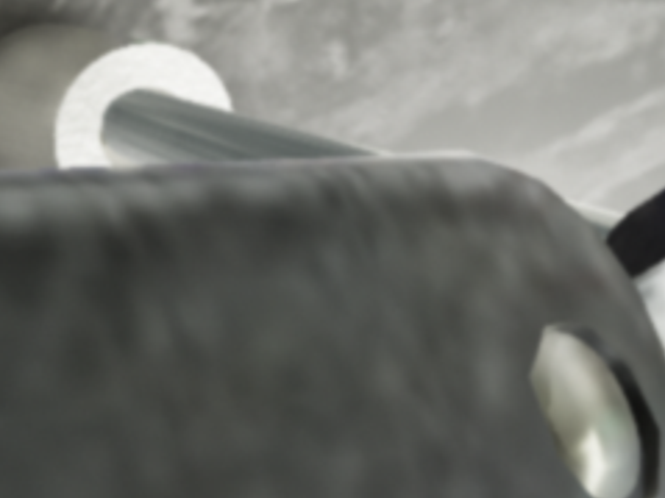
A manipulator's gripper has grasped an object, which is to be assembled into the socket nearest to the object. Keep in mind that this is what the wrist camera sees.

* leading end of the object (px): (140, 124)
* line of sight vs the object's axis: 12°
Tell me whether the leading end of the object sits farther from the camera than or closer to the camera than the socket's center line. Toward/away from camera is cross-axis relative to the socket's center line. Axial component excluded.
closer
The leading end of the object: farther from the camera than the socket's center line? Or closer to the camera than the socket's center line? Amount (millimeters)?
closer, 3 mm
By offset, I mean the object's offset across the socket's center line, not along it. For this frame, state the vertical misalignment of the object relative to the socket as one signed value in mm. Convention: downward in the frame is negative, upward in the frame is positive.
+1 mm
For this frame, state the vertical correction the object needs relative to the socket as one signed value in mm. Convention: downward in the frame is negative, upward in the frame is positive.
-1 mm
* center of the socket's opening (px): (147, 133)
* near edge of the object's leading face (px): (103, 114)
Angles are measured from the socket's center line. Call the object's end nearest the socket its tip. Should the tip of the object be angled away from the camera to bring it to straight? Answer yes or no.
no
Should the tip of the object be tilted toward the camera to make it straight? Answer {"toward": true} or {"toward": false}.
{"toward": true}
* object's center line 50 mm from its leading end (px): (229, 156)
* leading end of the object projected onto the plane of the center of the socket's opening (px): (127, 121)
